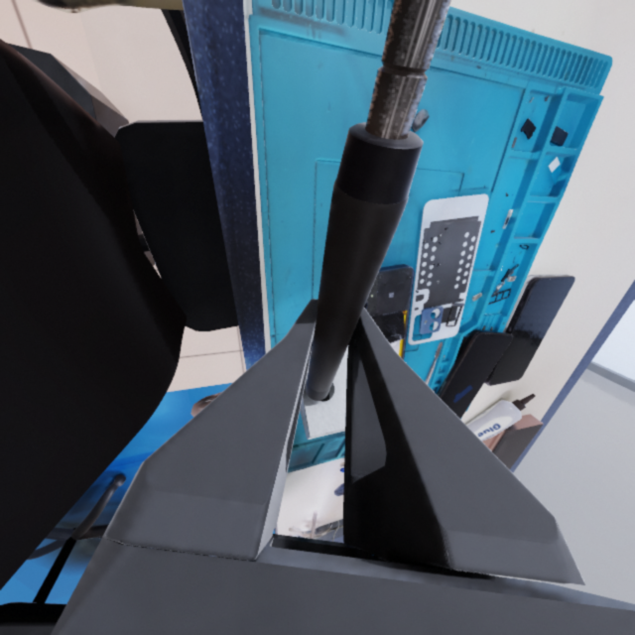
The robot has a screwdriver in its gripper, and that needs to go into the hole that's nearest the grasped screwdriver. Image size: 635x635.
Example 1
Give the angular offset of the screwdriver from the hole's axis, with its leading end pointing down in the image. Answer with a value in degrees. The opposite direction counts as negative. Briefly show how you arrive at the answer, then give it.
Leading end at (317, 389)
50 mm back along its center line: (325, 357)
If it were straight, that would be at (325, 368)
The difference has a component of 11.0 px up in the image
At about 1.81 px/mm, that's 11.0 / 1.81 = 6.1 mm
Its back end leans asin(6.1 / 50) = 7° that way, so its leading end points down in the image
Answer: 7

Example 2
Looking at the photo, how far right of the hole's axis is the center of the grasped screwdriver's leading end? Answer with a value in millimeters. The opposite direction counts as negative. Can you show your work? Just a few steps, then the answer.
Leading end at (317, 389), hole at (322, 388)
Gap along the axis ≈ 2.8 mm
Pushed straight in, it lands at (316, 390)
Its miss has a component of 5.9 px left
Scale that way ≈ 1.37 px/mm
Offset = 5.9 / 1.37 = 4.3 mm
Answer: -4.3

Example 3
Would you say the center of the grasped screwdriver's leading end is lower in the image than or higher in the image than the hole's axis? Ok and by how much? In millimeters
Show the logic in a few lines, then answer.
Leading end at (317, 389), hole at (322, 388)
Gap along the axis ≈ 2.8 mm
Pushed straight in, it lands at (316, 390)
Its miss has a component of 1.6 px down in the image
Scale that way ≈ 1.41 px/mm
Offset = 1.6 / 1.41 = 1.1 mm
Answer: lower, 1.1 mm

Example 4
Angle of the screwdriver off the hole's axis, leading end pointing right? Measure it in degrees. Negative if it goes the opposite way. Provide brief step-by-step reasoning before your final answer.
Leading end at (317, 389)
50 mm back along its center line: (325, 357)
If it were straight, that would be at (325, 368)
The difference has a component of 1.2 px right
At about 1.87 px/mm, that's 1.2 / 1.87 = 0.6 mm
Its back end leans asin(0.6 / 50) = 1° that way, so its leading end points left
Answer: -1
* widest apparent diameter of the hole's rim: 25 px
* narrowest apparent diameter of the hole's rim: 24 px
